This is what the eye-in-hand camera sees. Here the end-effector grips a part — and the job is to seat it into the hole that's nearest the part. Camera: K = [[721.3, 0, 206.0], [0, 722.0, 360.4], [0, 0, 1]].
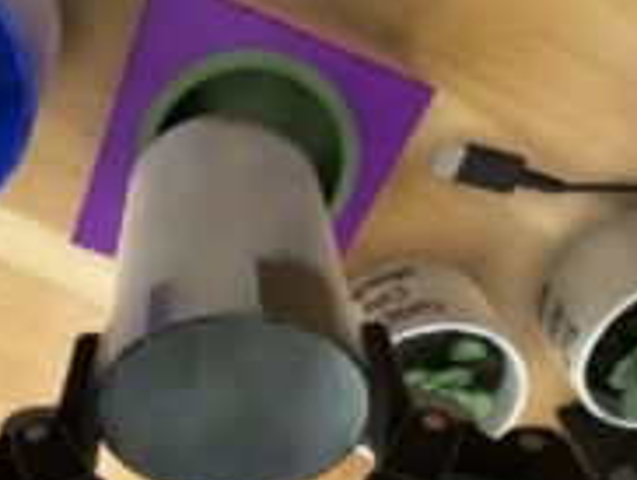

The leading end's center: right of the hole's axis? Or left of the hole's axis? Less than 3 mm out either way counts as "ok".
left

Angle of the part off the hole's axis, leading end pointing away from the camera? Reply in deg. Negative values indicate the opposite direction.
-10

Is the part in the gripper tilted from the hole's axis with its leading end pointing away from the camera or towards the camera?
towards

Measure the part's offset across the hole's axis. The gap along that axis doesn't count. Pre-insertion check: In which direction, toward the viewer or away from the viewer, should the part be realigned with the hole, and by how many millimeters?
Toward the viewer, 5.8 mm

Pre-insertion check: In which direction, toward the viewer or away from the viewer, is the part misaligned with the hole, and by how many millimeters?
Away from the viewer, 5.8 mm
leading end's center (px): (223,197)
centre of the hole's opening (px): (247,167)
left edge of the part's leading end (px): (133,206)
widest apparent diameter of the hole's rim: 192 px
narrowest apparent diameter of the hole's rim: 183 px
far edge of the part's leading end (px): (230,269)
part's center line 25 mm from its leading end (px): (225,241)
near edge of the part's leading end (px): (214,112)
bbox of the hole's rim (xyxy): [152, 68, 342, 252]
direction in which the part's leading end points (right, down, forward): [-0.01, -0.72, 0.70]

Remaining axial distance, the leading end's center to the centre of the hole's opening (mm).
Hard to tell from this far: probably 7 to 34 mm. A closer look would settle it.
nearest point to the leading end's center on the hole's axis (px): (248,179)
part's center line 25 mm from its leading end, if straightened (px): (224,230)
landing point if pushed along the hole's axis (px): (222,185)
